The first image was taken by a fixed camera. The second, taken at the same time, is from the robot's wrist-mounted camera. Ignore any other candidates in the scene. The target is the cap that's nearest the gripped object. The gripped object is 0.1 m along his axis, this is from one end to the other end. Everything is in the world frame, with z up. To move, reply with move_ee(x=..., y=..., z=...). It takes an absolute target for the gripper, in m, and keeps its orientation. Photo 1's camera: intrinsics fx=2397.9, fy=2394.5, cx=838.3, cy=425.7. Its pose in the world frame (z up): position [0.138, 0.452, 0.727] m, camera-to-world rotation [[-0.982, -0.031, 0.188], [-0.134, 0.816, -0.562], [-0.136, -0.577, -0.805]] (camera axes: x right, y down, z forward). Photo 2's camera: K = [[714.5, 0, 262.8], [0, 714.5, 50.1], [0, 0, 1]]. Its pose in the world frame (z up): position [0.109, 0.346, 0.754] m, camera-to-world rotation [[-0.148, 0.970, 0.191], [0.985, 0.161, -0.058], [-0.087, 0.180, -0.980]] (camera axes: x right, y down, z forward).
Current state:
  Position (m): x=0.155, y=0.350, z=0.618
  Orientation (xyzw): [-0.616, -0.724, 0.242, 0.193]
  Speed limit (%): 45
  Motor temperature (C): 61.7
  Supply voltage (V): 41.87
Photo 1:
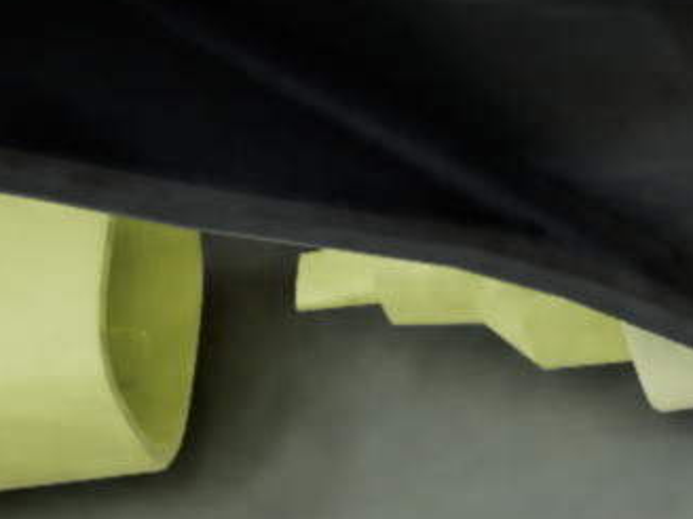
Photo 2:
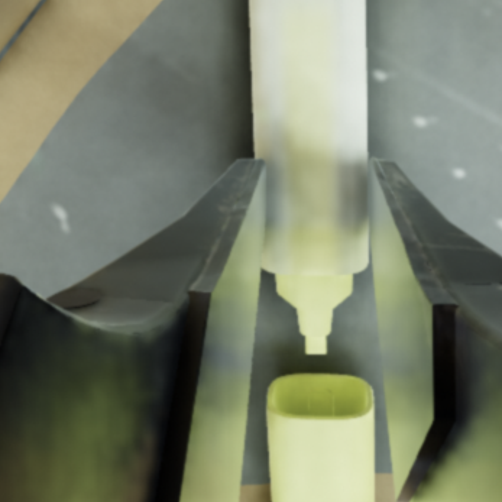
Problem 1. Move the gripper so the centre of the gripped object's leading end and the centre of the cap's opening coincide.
move_ee(x=0.164, y=0.352, z=0.620)
